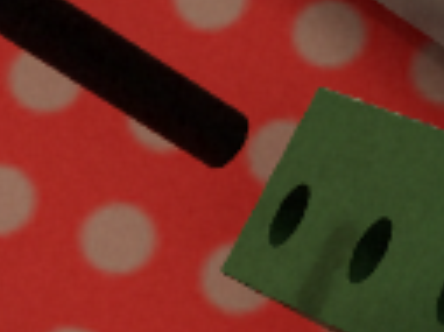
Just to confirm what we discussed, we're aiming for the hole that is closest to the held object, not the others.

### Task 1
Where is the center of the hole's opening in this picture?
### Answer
(370, 250)
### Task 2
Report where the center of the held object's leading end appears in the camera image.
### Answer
(229, 142)
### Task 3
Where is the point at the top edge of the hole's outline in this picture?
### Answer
(388, 217)
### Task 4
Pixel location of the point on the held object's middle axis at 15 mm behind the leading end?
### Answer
(93, 55)
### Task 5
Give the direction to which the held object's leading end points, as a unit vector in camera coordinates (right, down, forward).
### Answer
[0.72, 0.46, 0.52]
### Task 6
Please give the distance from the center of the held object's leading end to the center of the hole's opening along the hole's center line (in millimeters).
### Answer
13.7 mm
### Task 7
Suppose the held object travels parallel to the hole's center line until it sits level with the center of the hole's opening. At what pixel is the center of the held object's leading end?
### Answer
(361, 215)
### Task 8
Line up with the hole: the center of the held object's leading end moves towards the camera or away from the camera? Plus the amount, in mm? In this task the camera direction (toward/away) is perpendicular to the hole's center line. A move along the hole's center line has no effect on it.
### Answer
Towards, 5.4 mm
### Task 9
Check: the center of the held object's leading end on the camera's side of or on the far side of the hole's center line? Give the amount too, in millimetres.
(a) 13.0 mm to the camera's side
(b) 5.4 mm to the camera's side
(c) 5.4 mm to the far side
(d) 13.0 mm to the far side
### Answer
c
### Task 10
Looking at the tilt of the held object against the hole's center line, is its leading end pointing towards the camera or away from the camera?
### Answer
Away
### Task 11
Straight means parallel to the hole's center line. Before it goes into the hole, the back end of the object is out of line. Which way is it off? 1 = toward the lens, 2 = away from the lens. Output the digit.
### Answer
1
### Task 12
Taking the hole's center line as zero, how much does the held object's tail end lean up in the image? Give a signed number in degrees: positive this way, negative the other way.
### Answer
3
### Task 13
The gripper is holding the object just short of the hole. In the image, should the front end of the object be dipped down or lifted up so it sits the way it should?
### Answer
up
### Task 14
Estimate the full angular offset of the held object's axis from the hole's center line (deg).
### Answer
8°
